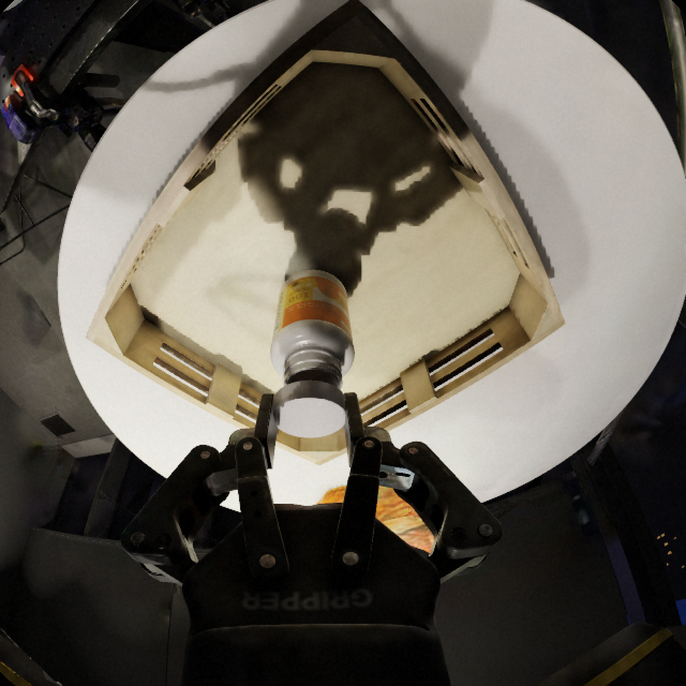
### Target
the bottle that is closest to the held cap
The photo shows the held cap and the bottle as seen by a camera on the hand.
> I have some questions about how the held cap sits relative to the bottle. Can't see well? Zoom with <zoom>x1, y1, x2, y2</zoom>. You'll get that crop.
<zoom>240, 310, 390, 460</zoom>
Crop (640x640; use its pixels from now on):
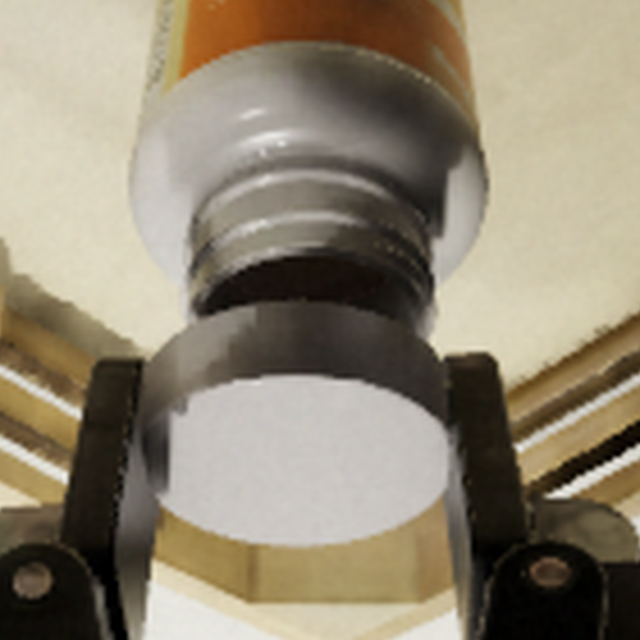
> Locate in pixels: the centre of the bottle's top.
(308, 332)
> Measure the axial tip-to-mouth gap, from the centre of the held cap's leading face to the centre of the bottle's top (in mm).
18.4 mm
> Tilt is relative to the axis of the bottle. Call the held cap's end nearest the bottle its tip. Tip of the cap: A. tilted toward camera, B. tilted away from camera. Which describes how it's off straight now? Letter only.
A
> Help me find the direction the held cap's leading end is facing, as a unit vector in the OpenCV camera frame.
[-0.07, -0.70, 0.71]
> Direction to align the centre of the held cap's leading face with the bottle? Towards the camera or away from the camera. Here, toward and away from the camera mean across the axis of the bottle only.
Away
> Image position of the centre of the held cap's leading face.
(296, 398)
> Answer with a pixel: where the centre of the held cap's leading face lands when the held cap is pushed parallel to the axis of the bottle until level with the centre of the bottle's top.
(296, 294)
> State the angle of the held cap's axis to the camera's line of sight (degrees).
54.6 degrees
